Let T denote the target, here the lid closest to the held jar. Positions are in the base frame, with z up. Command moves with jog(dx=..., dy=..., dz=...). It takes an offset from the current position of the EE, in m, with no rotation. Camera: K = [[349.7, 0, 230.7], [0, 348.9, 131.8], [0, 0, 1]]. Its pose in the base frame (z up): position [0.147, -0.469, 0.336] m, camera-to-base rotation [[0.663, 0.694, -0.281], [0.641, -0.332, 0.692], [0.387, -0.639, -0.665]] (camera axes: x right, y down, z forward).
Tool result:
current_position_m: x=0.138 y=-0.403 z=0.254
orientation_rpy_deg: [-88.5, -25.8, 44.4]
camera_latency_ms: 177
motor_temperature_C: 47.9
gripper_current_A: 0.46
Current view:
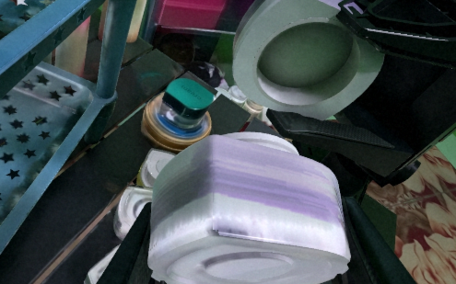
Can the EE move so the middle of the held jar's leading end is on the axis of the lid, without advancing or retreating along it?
jog(dx=0.014, dy=0.013, dz=0.019)
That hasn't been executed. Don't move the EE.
jog(dx=0.000, dy=0.000, dz=0.000)
